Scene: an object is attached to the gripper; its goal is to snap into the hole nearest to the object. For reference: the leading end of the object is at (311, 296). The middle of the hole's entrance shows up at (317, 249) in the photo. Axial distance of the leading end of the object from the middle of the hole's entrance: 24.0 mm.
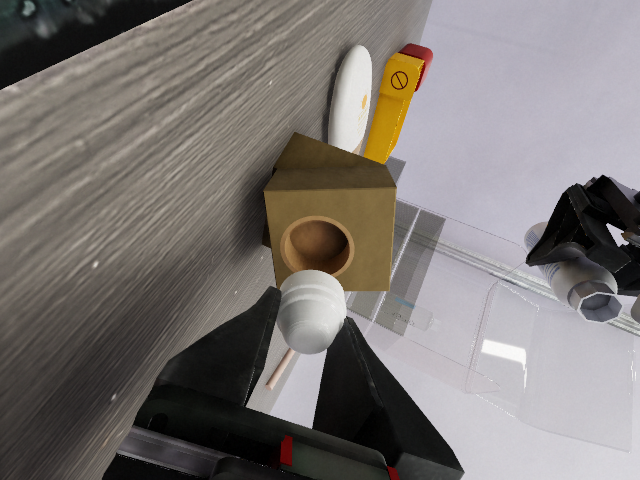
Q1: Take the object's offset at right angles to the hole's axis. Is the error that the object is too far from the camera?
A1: Yes
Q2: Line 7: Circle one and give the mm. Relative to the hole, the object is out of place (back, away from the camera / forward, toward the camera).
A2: Back, away from the camera, 14 mm
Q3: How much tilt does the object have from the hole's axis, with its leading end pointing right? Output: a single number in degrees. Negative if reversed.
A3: -1
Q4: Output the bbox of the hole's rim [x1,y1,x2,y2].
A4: [284, 220, 349, 276]
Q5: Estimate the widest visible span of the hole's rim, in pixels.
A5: 65 px
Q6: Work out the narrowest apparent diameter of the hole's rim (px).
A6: 56 px
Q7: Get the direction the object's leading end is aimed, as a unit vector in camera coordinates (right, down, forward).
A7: [0.04, -0.48, 0.88]
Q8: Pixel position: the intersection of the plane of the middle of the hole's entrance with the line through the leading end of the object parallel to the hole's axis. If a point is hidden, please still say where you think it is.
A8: (314, 270)
